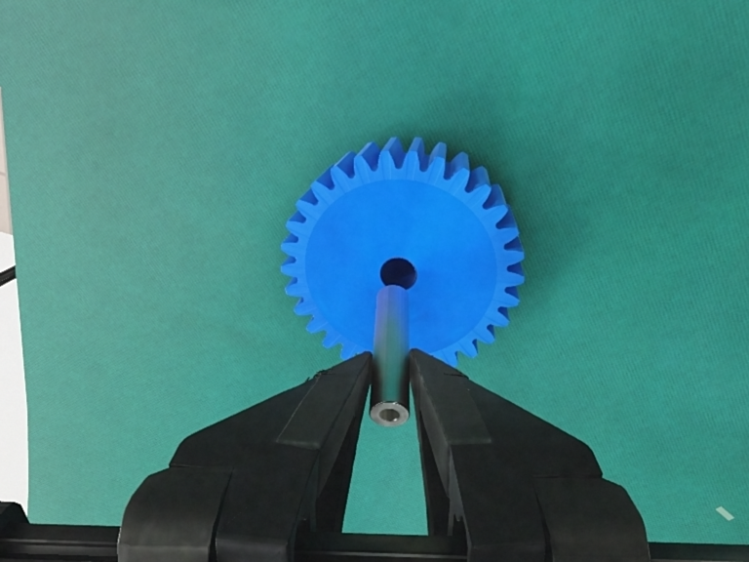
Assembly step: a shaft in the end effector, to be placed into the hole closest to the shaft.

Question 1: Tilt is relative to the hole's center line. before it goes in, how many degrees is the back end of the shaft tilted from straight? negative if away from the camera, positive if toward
-13°
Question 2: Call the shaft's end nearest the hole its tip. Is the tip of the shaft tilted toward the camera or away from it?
toward
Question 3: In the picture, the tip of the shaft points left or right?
left
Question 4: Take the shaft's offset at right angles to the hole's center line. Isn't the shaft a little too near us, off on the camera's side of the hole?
No
